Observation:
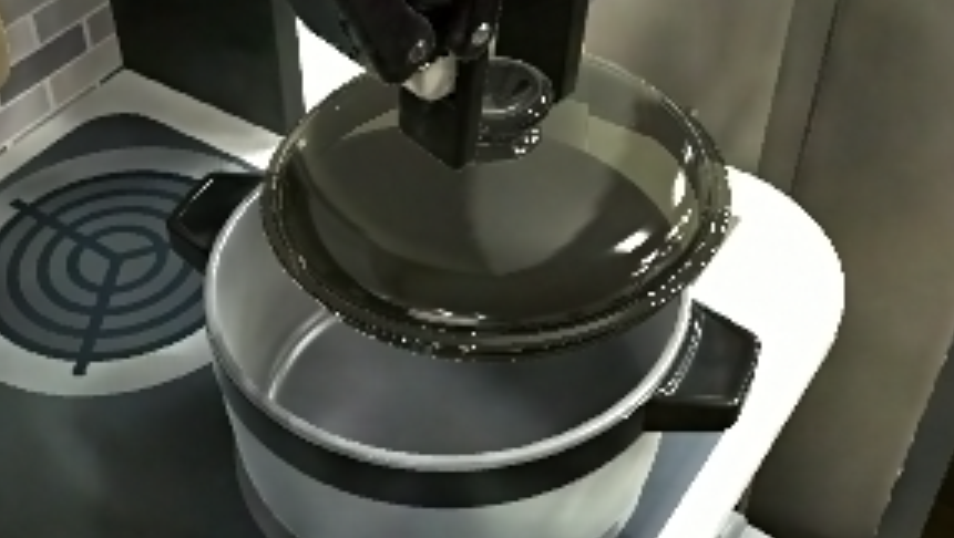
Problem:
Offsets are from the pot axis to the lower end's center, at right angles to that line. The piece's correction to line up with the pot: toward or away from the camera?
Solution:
Toward
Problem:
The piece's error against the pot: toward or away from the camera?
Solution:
Away
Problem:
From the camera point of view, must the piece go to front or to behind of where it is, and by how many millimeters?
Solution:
To front, 14.7 mm
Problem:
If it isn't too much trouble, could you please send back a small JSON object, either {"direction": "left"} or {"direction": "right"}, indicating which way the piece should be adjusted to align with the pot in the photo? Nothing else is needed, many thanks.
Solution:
{"direction": "left"}
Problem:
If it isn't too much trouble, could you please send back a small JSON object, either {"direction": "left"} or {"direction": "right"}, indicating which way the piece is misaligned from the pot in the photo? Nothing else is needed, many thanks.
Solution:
{"direction": "right"}
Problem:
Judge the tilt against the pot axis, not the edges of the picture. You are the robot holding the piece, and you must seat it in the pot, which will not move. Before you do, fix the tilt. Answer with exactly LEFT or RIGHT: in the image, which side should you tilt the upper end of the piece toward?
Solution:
RIGHT
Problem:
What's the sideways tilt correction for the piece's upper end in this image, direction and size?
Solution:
Right, 2.0°
